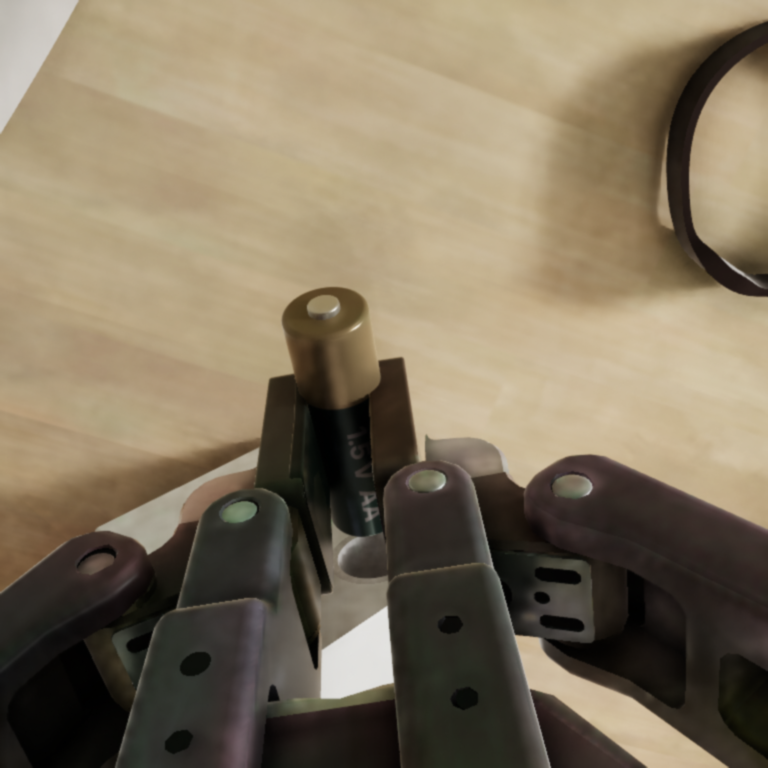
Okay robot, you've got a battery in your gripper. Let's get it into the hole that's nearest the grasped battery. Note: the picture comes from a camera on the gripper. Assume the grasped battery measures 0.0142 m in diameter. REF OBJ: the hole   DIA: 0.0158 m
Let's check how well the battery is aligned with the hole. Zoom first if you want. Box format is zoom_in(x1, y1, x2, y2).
zoom_in(210, 280, 610, 680)
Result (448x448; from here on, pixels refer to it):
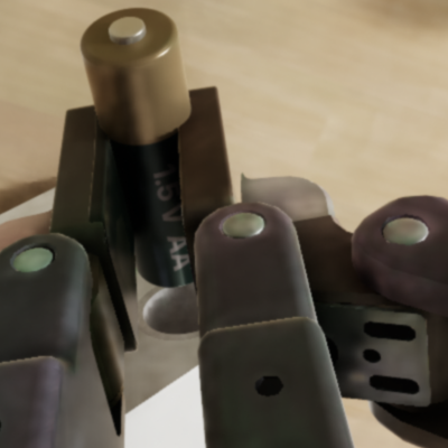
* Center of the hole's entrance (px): [186, 306]
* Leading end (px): [175, 259]
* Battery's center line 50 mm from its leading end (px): [127, 28]
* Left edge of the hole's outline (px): [143, 315]
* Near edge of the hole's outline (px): [191, 332]
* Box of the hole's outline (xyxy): [143, 280, 230, 334]
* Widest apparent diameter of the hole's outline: 88 px
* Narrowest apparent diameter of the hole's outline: 51 px
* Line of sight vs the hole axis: 55°
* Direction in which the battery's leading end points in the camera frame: [0.12, 0.75, 0.65]
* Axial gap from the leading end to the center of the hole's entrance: 10 mm
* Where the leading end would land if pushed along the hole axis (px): [185, 305]
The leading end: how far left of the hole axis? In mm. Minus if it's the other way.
0
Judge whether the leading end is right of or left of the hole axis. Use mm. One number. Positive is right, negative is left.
0
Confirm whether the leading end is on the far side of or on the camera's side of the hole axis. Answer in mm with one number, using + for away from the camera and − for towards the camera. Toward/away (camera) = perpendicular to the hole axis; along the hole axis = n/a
0
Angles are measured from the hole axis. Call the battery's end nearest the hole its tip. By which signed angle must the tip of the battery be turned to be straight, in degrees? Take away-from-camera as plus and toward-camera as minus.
-17°
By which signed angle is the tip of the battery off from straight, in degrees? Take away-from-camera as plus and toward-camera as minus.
+17°
